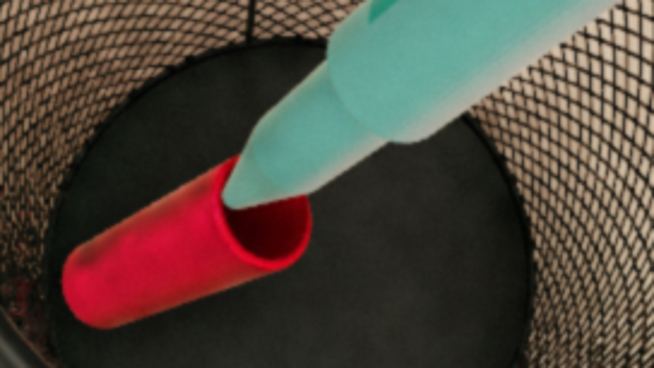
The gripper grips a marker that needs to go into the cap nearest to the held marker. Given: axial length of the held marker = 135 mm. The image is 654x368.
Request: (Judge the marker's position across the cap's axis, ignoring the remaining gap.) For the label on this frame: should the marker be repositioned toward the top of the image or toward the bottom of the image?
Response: Bottom
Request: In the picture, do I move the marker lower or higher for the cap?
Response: Move it lower in the picture.
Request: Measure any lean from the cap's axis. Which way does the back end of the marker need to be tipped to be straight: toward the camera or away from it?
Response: The back end needs to be tipped away from the camera.
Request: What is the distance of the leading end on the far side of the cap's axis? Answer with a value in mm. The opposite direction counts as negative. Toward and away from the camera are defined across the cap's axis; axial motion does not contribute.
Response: -7.4
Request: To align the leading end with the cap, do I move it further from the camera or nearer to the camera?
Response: Further
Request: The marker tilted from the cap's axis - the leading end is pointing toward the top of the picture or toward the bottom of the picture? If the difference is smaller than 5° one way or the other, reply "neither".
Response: Down
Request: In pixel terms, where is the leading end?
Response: (231,199)
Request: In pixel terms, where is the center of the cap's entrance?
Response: (265,209)
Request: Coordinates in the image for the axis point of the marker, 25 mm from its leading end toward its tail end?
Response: (335,117)
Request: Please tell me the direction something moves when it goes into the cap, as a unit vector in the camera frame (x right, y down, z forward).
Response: [-0.63, 0.35, 0.70]
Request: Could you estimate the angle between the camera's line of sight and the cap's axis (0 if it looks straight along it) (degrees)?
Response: 40
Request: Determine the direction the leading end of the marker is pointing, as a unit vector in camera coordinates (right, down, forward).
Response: [-0.54, 0.45, 0.71]
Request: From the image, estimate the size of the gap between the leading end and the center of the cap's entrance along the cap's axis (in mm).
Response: 3.5
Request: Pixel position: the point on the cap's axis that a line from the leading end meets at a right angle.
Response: (280,202)
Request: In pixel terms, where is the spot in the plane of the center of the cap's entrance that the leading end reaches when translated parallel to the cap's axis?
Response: (216,206)
